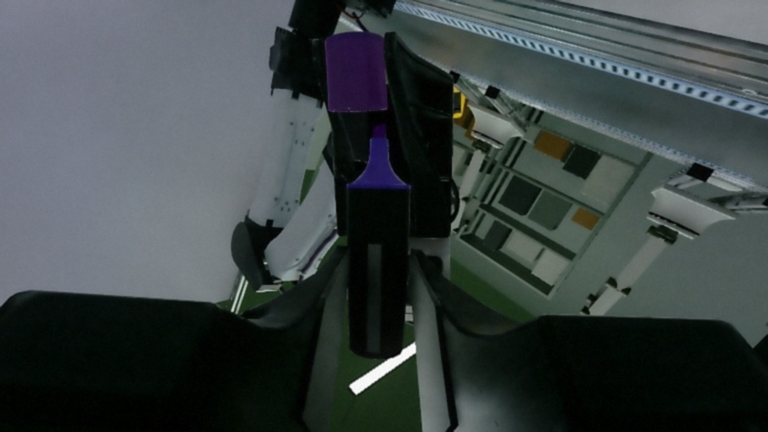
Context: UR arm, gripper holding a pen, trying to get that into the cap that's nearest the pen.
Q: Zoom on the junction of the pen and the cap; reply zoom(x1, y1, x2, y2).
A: zoom(330, 10, 520, 200)
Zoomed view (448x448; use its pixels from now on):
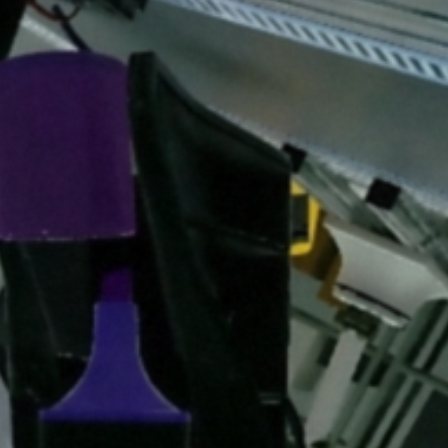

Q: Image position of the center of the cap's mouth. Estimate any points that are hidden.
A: (66, 235)

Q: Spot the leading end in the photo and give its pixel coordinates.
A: (117, 267)

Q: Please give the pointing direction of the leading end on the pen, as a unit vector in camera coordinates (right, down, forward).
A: [0.02, -1.00, -0.07]

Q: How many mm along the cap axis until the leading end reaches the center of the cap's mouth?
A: 7.1 mm

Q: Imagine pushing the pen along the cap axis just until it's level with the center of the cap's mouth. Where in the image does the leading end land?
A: (116, 226)

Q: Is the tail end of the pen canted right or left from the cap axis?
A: left

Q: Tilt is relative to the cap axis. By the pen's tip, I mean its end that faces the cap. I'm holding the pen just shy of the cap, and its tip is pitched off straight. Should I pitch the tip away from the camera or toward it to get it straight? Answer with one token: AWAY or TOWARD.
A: TOWARD

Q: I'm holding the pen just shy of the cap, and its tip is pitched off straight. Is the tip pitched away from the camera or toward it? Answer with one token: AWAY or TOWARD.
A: AWAY

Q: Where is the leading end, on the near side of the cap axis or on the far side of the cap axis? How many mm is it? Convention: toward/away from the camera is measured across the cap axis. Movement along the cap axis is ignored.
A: Hard to tell from this view: somewhere between 15.0 mm to the near side and 4.0 mm to the far side. I'd look again from closer, or from another side.

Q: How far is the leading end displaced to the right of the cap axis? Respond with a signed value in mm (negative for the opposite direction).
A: 9.3

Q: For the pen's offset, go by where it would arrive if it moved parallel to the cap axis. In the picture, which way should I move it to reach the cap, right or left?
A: left
